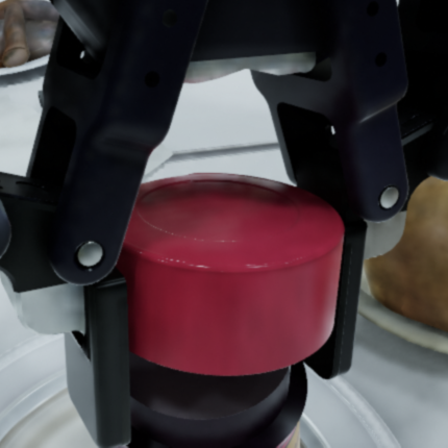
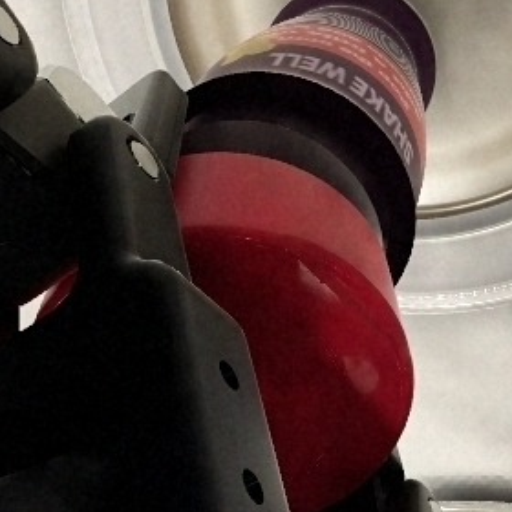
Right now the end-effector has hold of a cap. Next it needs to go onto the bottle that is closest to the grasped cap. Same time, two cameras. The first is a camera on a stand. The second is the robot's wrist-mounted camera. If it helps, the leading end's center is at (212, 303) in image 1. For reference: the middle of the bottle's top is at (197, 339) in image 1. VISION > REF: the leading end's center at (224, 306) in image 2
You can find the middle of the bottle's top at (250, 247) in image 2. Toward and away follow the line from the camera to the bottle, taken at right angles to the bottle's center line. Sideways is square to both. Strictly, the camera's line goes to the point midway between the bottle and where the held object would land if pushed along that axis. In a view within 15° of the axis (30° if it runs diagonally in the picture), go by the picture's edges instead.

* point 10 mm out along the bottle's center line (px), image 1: (196, 307)
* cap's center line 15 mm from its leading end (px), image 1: (215, 240)
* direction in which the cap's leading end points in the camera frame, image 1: [0.01, 0.93, 0.36]
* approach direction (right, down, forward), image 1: [0.08, 0.82, 0.57]
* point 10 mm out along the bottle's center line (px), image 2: (234, 278)
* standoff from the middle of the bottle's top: 12.5 mm
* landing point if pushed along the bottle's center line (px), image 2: (245, 266)
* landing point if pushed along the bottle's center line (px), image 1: (212, 343)
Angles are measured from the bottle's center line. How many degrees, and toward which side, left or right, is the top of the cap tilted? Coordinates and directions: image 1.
3.1 degrees, right
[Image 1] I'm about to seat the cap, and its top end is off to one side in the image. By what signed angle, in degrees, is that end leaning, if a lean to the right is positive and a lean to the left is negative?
3.1°
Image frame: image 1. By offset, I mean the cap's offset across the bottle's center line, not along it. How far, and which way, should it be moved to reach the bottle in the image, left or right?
3.5 mm left
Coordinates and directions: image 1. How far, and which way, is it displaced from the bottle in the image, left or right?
3.5 mm right
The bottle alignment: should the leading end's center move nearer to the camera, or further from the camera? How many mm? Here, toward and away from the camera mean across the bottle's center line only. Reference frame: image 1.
1.3 mm further
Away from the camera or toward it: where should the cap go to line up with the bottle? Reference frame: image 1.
Away from it
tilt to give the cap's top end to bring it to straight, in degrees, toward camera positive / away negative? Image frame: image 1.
+13.8°
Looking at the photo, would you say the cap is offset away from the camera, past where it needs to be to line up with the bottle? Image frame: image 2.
Yes
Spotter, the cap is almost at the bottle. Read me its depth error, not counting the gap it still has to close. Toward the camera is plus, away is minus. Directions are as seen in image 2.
-3.7 mm
